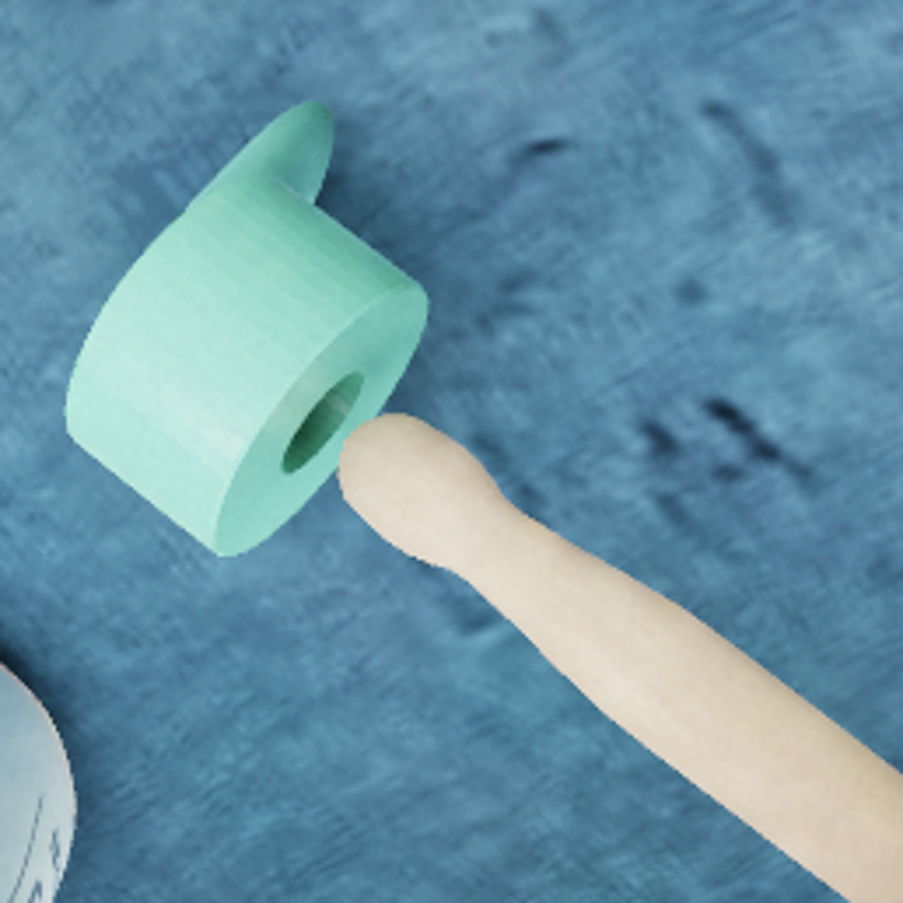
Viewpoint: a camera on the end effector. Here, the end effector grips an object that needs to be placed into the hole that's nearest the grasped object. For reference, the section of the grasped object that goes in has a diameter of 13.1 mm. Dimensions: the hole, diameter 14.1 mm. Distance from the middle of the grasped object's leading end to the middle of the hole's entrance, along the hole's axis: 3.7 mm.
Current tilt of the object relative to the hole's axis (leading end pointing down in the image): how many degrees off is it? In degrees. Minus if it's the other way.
0.2
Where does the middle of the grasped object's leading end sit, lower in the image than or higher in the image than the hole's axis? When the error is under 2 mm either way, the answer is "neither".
neither
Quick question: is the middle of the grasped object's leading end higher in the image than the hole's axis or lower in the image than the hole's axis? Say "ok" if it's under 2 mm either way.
ok
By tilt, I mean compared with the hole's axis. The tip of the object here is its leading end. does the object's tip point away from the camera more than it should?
yes
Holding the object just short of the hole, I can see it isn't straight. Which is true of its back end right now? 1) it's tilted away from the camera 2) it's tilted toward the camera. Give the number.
2
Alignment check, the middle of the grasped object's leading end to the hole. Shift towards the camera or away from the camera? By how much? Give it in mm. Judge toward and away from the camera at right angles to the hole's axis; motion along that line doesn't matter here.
1.5 mm towards
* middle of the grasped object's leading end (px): (353, 438)
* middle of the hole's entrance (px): (322, 422)
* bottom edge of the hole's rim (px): (284, 474)
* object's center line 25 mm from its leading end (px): (515, 563)
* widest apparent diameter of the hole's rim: 128 px
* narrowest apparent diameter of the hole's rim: 33 px
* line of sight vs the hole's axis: 74.0 deg
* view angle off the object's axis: 66.9 deg
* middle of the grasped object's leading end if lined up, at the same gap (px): (346, 441)
